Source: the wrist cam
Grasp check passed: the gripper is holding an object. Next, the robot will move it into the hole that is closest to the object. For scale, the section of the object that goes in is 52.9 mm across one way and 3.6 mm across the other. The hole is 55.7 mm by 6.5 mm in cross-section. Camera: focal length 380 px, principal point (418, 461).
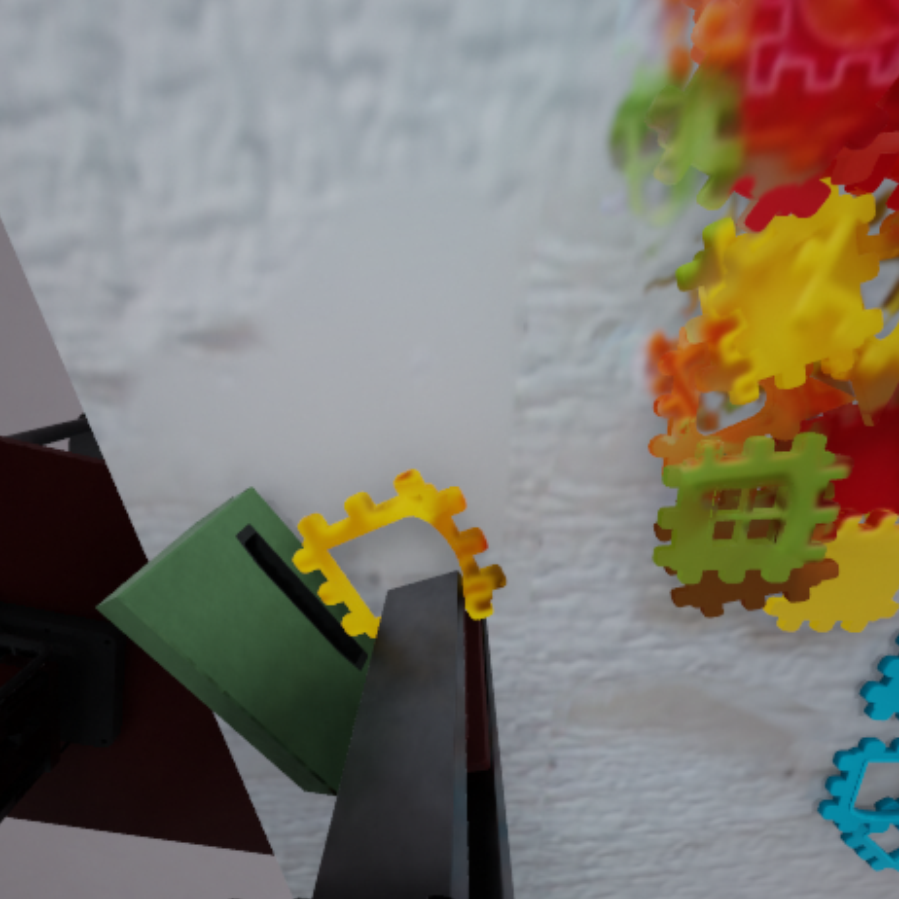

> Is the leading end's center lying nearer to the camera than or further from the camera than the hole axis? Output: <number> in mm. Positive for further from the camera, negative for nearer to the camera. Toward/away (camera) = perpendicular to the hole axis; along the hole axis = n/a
0

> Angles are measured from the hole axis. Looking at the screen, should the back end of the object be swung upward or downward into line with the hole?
downward

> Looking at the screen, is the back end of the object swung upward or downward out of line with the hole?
upward

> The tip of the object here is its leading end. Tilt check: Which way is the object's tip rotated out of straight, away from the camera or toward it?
The tip is rotated 18° toward the camera.

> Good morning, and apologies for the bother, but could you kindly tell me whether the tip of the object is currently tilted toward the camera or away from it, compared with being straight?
Toward

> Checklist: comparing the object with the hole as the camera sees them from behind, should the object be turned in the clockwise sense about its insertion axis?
Yes

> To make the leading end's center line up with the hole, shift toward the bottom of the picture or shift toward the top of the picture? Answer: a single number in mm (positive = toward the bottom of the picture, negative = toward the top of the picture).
0

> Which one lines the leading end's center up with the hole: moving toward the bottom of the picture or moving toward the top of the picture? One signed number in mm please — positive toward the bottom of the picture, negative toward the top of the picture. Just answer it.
0
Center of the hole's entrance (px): (306, 602)
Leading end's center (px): (322, 596)
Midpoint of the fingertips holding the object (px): (437, 606)
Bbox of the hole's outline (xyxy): [244, 533, 361, 662]
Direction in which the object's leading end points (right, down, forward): [-0.89, 0.40, 0.23]
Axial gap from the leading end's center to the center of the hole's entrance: 9 mm
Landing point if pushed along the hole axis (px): (305, 601)
